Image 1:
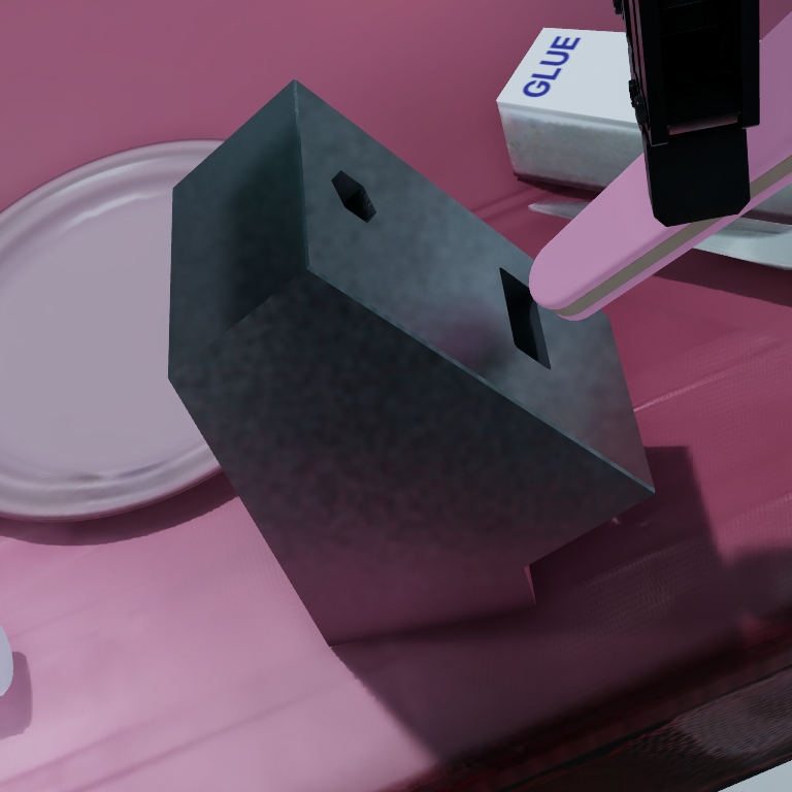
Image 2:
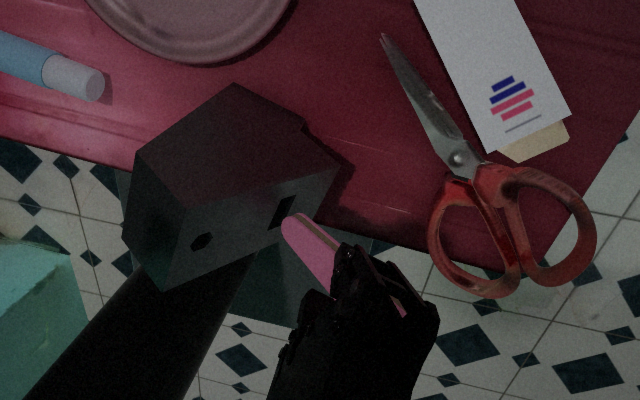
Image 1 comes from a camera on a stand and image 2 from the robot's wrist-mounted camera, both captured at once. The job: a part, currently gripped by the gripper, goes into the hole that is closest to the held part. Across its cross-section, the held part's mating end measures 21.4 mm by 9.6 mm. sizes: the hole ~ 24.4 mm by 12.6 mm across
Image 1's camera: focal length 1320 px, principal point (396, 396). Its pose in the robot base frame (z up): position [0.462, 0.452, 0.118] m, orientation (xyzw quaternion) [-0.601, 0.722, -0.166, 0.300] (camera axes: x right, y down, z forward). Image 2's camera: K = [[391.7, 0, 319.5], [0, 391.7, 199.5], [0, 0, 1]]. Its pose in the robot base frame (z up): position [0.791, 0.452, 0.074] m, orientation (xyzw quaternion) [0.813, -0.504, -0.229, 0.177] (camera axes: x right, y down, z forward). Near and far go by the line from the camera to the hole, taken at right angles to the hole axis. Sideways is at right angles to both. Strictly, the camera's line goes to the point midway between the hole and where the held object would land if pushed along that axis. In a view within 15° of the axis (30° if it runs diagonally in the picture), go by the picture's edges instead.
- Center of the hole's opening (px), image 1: (524, 317)
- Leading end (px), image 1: (542, 300)
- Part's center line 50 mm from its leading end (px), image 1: (725, 155)
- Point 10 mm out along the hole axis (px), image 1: (560, 293)
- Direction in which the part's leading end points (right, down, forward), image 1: [-0.67, 0.54, 0.51]
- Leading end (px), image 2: (287, 219)
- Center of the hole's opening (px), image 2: (281, 212)
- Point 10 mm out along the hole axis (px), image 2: (293, 224)
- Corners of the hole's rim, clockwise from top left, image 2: (281, 199), (296, 194), (282, 225), (266, 231)
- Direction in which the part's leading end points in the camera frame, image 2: [-0.65, -0.62, 0.43]
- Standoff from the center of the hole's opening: 6 mm
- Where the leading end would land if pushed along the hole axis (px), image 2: (280, 212)
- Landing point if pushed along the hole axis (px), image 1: (521, 314)
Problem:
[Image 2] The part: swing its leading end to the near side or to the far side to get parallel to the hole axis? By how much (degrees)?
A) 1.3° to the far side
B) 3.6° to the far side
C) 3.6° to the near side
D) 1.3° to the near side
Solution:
C
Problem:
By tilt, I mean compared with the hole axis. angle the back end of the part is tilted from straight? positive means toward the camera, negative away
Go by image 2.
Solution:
+3.6°
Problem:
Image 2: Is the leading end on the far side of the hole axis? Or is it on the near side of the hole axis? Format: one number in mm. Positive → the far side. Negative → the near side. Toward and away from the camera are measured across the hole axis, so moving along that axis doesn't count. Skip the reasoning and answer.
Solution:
-1
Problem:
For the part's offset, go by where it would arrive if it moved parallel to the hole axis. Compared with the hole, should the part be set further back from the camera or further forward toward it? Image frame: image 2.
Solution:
Further back
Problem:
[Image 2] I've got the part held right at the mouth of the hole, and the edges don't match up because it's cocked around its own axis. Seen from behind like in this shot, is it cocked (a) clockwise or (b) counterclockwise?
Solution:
b
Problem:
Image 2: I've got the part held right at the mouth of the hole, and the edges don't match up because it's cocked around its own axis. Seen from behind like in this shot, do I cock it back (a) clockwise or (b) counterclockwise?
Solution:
a
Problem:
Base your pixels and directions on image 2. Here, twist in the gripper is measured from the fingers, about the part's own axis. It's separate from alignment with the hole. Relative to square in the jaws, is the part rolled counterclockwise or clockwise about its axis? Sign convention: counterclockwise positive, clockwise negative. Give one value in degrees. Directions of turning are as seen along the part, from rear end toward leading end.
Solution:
+17.2
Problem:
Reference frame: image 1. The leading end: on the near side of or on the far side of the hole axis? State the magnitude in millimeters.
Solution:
0 mm
